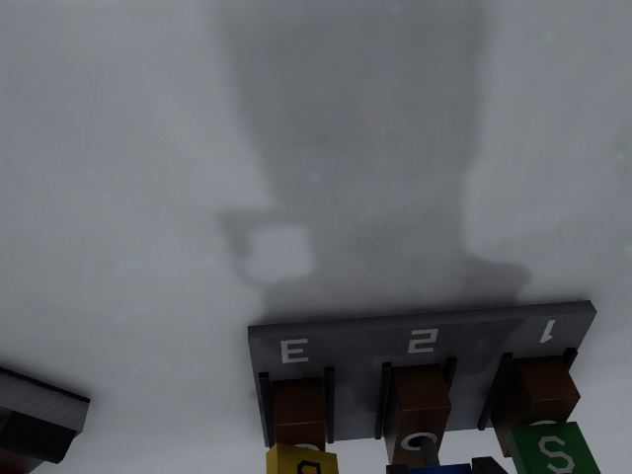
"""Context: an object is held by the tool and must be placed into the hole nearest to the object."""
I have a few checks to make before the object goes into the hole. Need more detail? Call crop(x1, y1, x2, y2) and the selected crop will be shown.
crop(380, 374, 480, 474)
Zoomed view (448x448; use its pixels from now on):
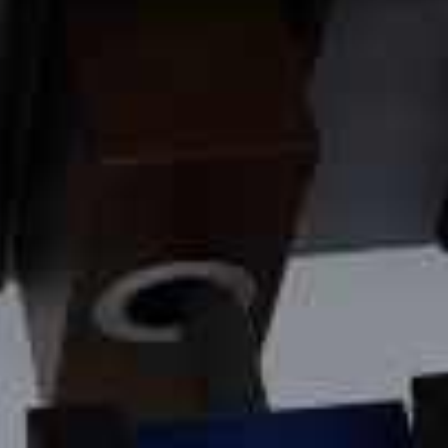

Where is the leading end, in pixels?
(207, 293)

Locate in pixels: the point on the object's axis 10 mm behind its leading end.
(233, 416)

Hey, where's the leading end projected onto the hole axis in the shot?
(176, 309)

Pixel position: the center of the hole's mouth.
(175, 302)

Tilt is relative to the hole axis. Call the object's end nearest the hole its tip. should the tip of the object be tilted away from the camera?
yes

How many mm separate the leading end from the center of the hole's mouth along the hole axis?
0.6 mm

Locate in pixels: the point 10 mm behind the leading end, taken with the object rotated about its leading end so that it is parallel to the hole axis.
(236, 409)

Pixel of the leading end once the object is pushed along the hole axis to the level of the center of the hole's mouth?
(205, 286)

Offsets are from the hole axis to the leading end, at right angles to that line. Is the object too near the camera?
Yes

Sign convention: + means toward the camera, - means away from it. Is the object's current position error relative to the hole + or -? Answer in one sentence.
The error is +.

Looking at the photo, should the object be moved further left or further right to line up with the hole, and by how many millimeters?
Further left, 2.8 mm

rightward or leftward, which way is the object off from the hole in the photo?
rightward

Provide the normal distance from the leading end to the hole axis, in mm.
3.3 mm
